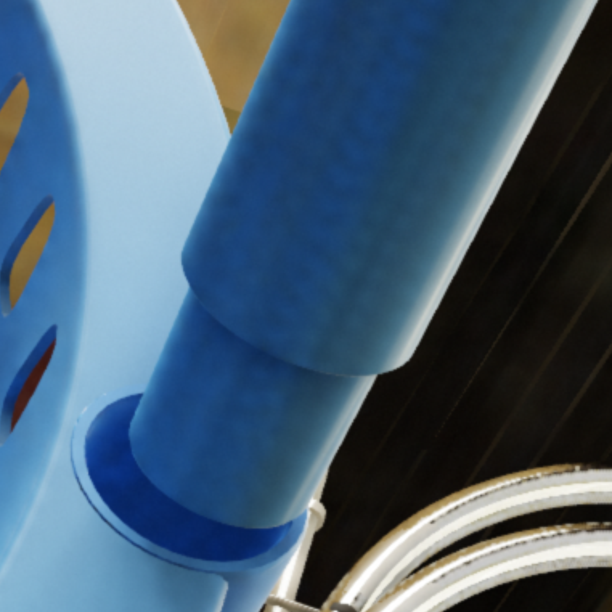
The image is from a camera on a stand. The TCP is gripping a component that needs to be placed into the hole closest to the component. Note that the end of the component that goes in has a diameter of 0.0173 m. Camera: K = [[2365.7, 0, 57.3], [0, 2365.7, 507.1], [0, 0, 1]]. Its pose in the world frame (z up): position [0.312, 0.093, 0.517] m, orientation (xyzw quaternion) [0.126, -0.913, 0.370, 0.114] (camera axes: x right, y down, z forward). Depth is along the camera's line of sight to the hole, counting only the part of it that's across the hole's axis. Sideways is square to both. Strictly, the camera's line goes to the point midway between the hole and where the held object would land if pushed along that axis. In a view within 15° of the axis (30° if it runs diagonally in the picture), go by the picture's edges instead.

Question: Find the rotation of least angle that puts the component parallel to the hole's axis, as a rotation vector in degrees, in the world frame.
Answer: [-10, 0, 0]
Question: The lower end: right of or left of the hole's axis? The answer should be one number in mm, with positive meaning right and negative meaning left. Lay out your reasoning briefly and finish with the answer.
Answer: Lower end at x=217, y=467, hole at x=190, y=474
Gap along the axis ≈ 2.0 mm
Pushed straight in, it lands at x=209, y=482
Its miss has a component of 20.3 px right
Scale that way ≈ 11.27 px/mm
Offset = 20.3 / 11.27 = 1.8 mm
Answer: 1.8
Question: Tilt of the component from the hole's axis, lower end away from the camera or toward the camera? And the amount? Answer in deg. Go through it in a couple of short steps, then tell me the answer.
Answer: If it were straight, the component would be seen about 48° from end-on
It's seen about 58° from end-on
Its rear end leans 58 - 48 = 10° away from the camera, so its lower end points toward the camera
Answer: toward, 10 deg
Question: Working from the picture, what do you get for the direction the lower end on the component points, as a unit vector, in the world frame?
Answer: [0.01, 0.18, -0.98]
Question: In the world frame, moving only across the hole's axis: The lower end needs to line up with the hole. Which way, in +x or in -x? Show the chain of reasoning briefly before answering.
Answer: Move right ≈ -1.8 mm, along [-0.97, 0.23, 0.00]
Move away from the camera ≈ -0.2 mm, along [-0.23, -0.97, 0.00]
x: -1.8 × -0.97 + -0.2 × -0.23 = 1.8 mm
Answer: +x
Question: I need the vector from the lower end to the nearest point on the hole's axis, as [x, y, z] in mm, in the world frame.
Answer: [1.8, -0.2, 0.0]
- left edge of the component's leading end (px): x=130, y=425
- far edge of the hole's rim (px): x=224, y=411
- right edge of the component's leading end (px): x=305, y=510
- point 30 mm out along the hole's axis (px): x=319, y=227
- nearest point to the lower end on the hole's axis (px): x=198, y=459
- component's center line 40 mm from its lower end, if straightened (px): x=400, y=122
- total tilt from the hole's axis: 10 deg
